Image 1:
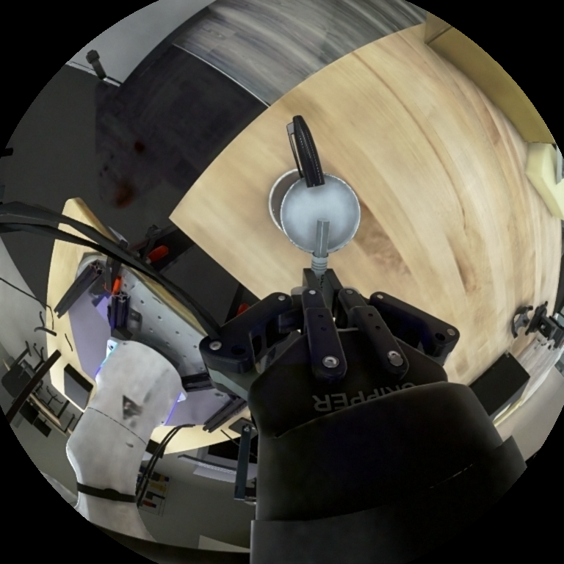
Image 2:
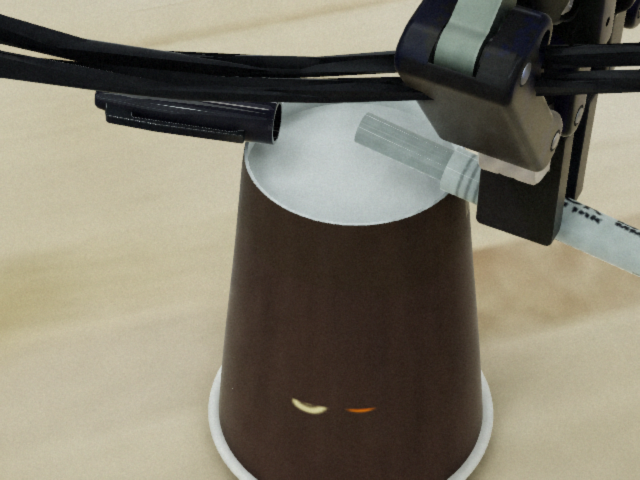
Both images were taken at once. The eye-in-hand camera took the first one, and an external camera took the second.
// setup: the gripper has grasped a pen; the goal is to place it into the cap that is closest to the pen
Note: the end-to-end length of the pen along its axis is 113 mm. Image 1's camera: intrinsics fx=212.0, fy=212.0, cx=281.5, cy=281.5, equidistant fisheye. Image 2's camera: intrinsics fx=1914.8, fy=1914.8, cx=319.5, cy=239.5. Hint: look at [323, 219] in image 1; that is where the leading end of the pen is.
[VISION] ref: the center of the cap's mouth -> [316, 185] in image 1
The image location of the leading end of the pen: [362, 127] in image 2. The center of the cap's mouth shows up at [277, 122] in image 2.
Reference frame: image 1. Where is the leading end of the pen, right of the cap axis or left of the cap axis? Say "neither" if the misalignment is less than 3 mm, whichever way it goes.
neither
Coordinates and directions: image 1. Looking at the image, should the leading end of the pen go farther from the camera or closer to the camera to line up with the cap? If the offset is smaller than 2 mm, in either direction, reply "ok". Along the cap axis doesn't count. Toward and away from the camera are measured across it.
farther
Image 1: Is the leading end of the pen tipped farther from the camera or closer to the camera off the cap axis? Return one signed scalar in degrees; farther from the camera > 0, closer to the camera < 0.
-5
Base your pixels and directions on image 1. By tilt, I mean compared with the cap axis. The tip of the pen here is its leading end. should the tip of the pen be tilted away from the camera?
yes
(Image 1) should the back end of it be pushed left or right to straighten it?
right
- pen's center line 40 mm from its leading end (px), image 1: [318, 270]
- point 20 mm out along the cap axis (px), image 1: [322, 213]
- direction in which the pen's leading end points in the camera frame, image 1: [0.00, -0.83, -0.55]
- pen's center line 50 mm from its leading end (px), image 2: [530, 203]
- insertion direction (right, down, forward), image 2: [-0.98, -0.15, 0.14]
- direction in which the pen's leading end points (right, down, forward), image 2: [-0.88, -0.41, 0.23]
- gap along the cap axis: 23.6 mm
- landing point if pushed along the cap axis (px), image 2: [276, 114]
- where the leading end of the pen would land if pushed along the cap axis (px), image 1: [315, 186]
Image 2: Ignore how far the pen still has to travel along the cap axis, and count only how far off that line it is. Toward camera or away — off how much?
2.7 mm toward the camera.
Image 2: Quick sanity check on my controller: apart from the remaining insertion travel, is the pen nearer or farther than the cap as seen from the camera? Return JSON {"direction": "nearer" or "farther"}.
{"direction": "nearer"}
